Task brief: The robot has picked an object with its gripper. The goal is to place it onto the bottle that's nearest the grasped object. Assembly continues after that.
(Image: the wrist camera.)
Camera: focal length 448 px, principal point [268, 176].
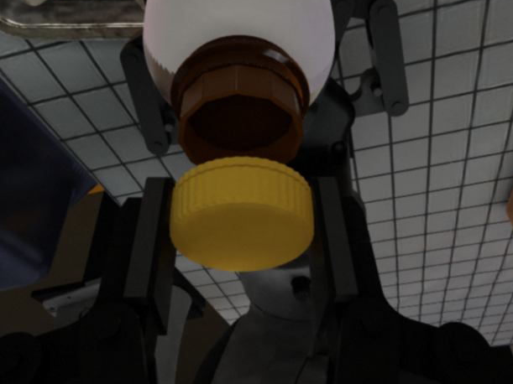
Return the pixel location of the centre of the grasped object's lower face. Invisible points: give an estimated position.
[242, 200]
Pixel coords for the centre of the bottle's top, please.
[240, 139]
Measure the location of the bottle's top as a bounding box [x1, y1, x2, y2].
[178, 90, 303, 178]
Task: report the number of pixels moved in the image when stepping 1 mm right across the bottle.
3.7
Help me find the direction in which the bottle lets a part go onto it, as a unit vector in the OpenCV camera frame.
[-0.04, -0.77, 0.64]
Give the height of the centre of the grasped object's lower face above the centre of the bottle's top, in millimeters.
8.8 mm
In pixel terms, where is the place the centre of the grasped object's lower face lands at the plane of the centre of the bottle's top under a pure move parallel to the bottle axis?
[242, 176]
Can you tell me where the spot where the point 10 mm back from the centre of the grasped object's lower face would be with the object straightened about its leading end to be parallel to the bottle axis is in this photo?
[242, 229]
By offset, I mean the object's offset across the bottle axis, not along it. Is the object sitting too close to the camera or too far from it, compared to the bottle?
Too far
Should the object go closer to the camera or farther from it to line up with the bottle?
Closer
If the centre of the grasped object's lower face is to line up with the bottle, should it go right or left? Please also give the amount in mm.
left, 0.3 mm
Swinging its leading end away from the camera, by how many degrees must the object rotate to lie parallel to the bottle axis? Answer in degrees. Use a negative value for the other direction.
+2
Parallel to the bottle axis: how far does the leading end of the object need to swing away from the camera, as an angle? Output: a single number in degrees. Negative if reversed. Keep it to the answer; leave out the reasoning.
+2
